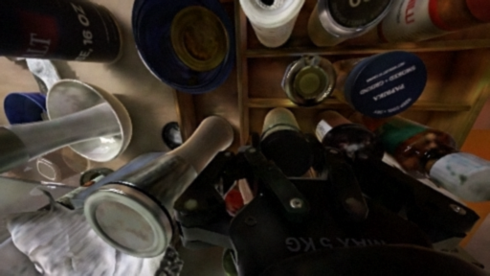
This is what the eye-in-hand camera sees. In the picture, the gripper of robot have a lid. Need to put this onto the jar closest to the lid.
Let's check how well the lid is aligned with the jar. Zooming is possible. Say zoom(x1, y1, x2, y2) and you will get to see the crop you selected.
zoom(220, 90, 320, 190)
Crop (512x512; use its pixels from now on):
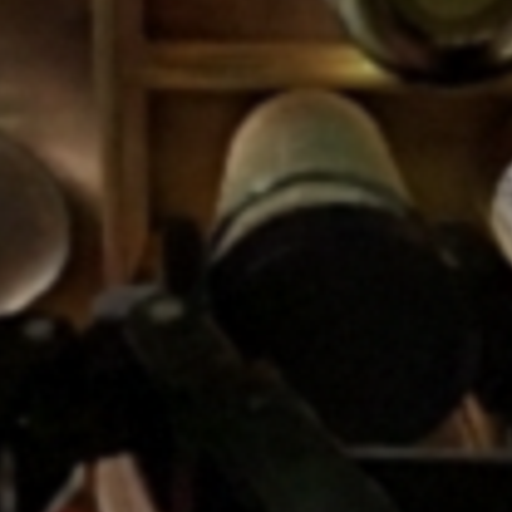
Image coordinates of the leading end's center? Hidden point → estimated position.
(325, 324)
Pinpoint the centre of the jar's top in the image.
(320, 303)
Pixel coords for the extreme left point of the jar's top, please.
(207, 313)
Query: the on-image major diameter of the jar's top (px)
229 px
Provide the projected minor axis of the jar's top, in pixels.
201 px
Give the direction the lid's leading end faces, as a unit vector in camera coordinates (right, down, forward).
[0.01, -0.46, 0.89]
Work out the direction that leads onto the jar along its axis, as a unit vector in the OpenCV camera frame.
[0.17, -0.36, 0.92]
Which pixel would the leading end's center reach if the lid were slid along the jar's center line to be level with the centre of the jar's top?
(323, 305)
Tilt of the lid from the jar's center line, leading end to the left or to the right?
Left
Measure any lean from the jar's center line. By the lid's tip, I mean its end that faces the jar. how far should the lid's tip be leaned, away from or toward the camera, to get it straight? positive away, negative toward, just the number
+7.4°
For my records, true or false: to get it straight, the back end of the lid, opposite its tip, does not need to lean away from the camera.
True
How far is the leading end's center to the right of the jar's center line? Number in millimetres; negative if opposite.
0.6
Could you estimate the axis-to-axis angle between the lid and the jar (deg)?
10.7 deg
